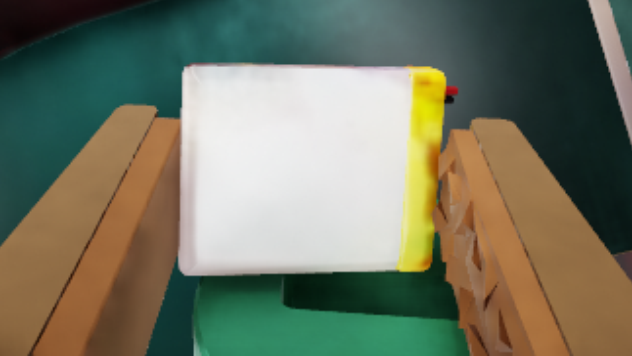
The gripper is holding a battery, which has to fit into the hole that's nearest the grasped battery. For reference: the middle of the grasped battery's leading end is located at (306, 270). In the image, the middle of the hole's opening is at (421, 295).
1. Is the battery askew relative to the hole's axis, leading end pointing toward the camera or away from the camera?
Toward
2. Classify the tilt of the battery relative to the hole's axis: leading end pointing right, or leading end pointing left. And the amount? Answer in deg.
Right, 1 degree
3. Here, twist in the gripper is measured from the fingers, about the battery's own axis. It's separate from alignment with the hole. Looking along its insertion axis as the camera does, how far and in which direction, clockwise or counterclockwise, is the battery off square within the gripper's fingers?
It's 13° counterclockwise off square in the fingers.
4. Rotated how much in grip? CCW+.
+13°
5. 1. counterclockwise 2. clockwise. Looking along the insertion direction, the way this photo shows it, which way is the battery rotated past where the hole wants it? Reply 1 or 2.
1
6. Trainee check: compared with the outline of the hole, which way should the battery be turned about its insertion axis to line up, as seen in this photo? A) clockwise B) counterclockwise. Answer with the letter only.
A
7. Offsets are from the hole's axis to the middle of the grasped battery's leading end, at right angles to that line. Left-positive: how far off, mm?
12.4 mm
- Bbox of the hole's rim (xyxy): [280, 268, 575, 327]
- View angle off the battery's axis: 69 degrees
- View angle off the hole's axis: 56 degrees
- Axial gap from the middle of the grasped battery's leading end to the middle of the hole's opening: 0.0024 m
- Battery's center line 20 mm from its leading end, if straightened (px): (312, 92)
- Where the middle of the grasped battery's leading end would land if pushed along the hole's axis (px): (305, 289)
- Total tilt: 12 degrees
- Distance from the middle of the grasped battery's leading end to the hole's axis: 0.0124 m
